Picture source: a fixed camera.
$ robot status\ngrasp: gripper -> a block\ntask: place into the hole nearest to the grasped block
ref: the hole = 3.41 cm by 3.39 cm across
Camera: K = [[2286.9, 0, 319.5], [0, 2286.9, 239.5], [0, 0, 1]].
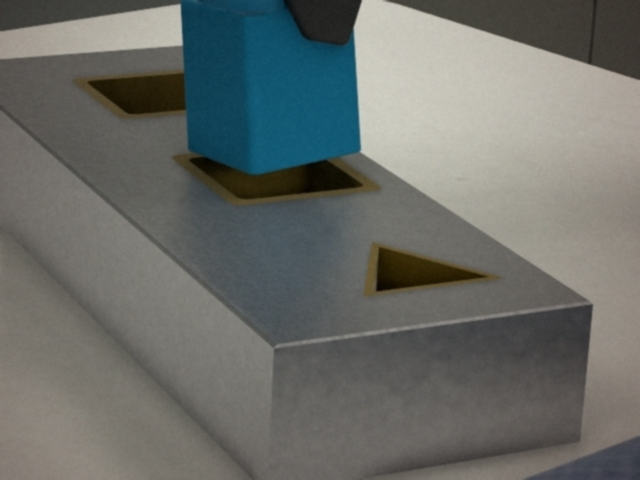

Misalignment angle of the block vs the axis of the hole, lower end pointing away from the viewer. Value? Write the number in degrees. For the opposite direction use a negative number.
-2.2
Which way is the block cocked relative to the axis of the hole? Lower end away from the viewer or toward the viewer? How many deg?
Toward, 2.2 degrees
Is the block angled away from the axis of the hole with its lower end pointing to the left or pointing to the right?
Right
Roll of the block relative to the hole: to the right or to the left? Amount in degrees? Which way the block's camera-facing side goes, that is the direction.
Right, 7.5 degrees
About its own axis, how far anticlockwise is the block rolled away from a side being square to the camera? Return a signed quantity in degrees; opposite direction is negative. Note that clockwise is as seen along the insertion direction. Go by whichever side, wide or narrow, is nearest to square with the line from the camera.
31.2
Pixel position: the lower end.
[274, 150]
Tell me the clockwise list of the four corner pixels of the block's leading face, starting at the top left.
[184, 149], [293, 126], [364, 151], [252, 176]
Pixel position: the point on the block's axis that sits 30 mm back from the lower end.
[267, 32]
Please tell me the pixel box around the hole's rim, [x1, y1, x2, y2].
[186, 146, 366, 200]
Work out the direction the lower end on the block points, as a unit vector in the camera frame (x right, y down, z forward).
[0.05, 0.95, 0.30]
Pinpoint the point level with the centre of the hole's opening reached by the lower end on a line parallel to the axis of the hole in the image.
[273, 172]
